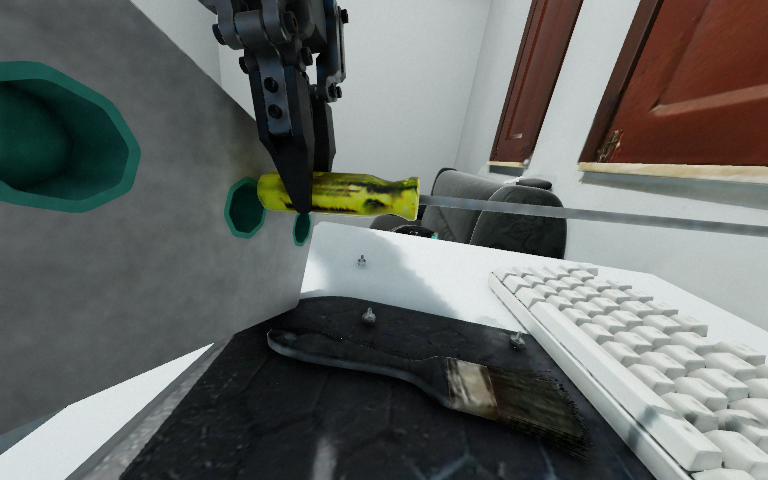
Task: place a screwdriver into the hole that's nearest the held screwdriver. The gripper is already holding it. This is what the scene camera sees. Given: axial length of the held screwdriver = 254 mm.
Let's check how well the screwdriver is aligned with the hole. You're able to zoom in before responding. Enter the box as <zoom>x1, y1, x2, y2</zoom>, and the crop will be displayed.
<zoom>160, 70, 400, 310</zoom>
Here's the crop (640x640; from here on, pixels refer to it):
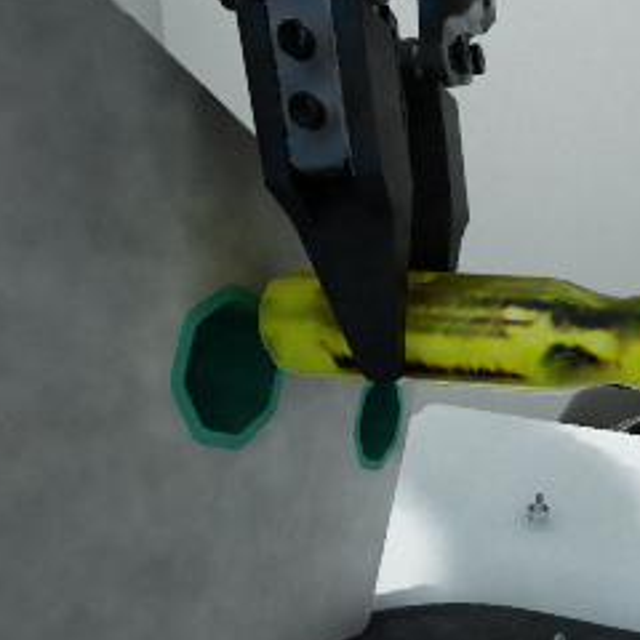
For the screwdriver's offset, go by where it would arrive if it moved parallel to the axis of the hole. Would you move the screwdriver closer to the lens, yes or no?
Yes
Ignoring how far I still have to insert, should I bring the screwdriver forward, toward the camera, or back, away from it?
I should bring it forward.
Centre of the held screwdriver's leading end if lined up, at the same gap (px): (248, 371)
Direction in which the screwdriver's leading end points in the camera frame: [-0.99, -0.09, 0.11]
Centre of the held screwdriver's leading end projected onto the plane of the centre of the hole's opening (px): (268, 319)
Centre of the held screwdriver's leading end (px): (280, 321)
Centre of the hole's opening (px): (236, 369)
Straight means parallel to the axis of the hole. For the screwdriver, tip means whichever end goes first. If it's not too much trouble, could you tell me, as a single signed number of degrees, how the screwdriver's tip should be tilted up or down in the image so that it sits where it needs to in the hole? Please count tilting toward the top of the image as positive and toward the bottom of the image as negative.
+4°
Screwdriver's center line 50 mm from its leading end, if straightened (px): (511, 358)
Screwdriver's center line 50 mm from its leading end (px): (512, 338)
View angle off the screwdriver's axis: 56°
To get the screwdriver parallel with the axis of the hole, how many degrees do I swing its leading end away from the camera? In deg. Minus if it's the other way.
-1
